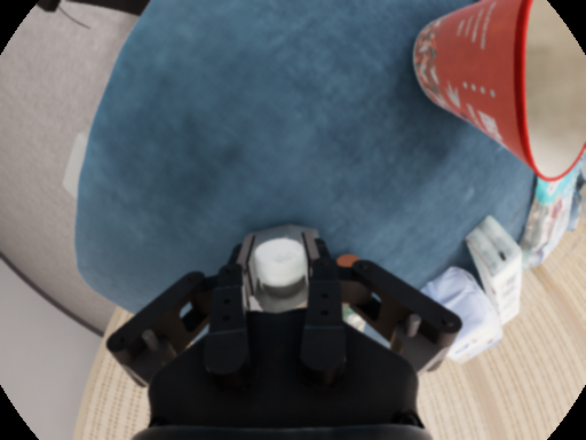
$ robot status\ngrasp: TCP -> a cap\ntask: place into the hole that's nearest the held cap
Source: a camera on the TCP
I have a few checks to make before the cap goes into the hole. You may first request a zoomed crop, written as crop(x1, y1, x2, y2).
crop(230, 230, 350, 350)
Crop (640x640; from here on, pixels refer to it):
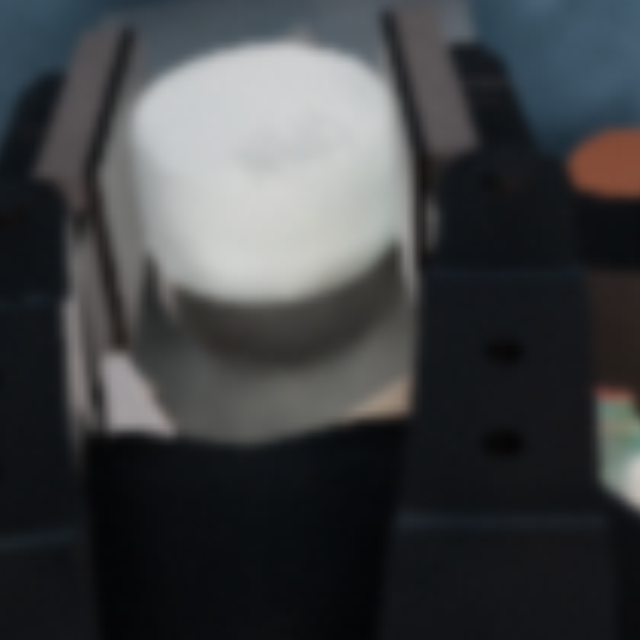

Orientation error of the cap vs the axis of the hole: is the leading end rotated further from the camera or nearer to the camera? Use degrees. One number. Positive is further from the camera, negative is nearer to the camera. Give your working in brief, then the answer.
If it were straight, the cap would be seen about 30° from end-on
It's seen about 54° from end-on
Its rear end leans 54 - 30 = 24° further from the camera, so its leading end points nearer to the camera
So: -24

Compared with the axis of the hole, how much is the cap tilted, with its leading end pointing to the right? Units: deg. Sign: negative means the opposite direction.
-8

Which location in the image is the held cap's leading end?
(272, 221)

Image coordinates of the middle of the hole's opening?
(280, 252)

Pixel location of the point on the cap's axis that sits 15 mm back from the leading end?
(260, 115)

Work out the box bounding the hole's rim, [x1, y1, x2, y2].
[156, 146, 405, 369]

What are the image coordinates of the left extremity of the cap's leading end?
(147, 243)

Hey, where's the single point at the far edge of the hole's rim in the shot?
(250, 151)

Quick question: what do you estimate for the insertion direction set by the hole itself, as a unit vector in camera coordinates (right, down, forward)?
[0.10, 0.67, 0.74]

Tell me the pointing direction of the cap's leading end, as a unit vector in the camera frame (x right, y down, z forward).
[0.07, 0.91, 0.40]

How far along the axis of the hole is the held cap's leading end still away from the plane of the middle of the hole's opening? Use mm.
7.4 mm

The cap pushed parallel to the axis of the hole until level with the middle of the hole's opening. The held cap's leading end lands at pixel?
(281, 250)

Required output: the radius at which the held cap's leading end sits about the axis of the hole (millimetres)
0.3 mm
